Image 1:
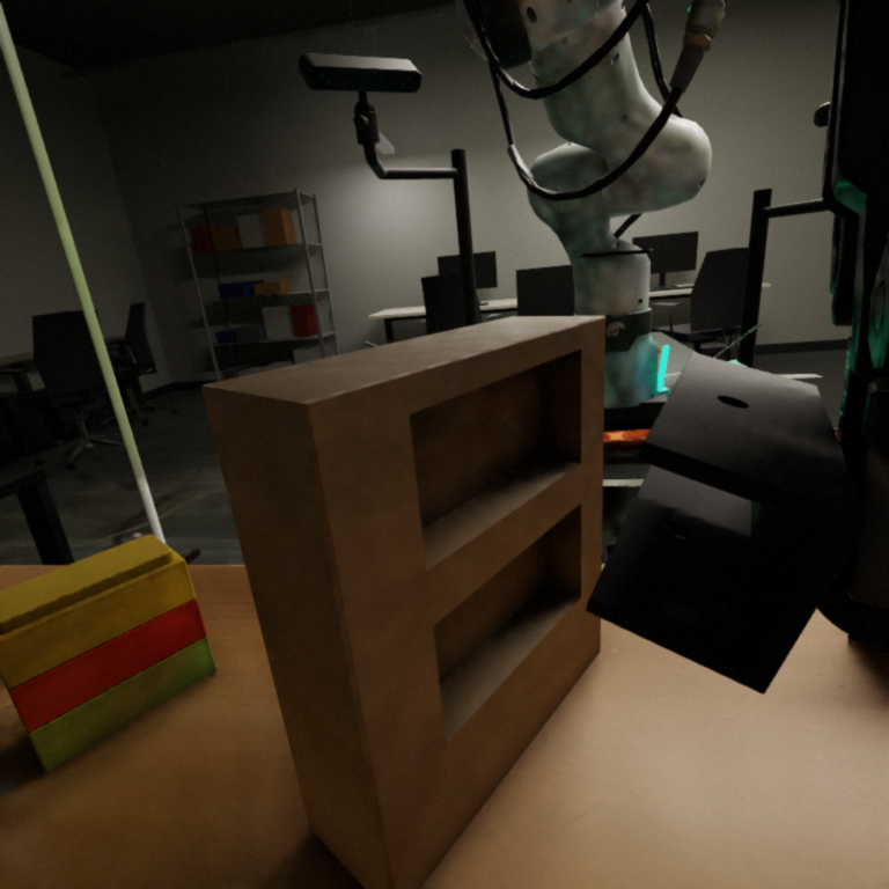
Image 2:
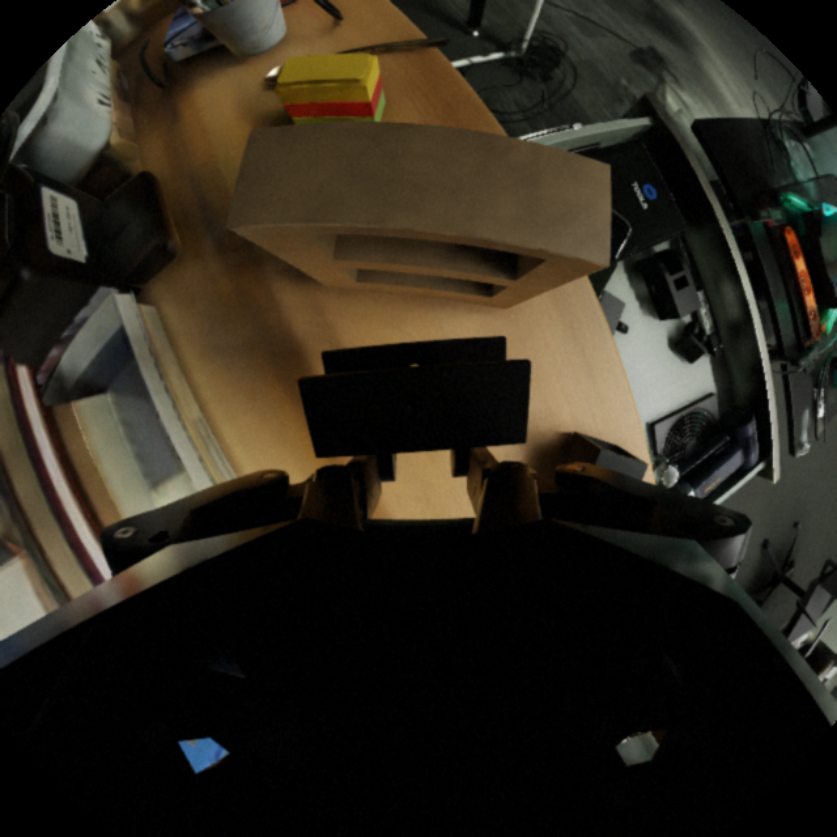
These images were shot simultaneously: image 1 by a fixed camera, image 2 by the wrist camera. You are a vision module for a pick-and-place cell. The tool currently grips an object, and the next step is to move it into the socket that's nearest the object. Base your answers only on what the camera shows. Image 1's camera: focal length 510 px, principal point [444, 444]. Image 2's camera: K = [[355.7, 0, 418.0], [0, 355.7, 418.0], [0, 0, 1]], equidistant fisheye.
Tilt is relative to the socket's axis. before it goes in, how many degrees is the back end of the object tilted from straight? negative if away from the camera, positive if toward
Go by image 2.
-15°
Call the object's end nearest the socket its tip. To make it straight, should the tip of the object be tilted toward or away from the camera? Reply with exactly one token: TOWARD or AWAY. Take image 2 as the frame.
AWAY
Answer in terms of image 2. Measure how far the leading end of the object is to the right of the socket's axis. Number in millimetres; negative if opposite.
0
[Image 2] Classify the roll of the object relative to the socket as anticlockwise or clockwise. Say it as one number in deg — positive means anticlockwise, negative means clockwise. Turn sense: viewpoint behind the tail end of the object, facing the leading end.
-1
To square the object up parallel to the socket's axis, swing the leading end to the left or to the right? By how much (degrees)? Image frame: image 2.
right, 11 degrees
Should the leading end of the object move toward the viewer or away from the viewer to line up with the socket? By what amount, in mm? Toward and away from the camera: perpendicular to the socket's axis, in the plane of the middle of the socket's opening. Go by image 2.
away, 3 mm
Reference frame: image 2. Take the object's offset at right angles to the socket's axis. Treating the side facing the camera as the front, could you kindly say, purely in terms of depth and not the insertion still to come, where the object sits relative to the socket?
In front of it
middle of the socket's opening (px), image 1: [515, 443]
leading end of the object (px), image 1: [648, 456]
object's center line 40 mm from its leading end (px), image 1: [850, 523]
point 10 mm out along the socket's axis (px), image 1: [546, 449]
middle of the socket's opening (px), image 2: [424, 255]
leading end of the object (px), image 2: [412, 353]
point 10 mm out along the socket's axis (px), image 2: [421, 281]
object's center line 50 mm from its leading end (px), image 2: [423, 470]
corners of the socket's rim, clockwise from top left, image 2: [303, 232], [547, 259], [516, 280], [332, 260]
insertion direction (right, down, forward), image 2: [0.12, -0.97, -0.20]
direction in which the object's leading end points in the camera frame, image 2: [-0.08, -0.89, -0.44]
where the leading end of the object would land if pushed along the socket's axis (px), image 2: [424, 253]
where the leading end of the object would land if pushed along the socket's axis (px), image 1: [514, 434]
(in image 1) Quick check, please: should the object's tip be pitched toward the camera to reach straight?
No
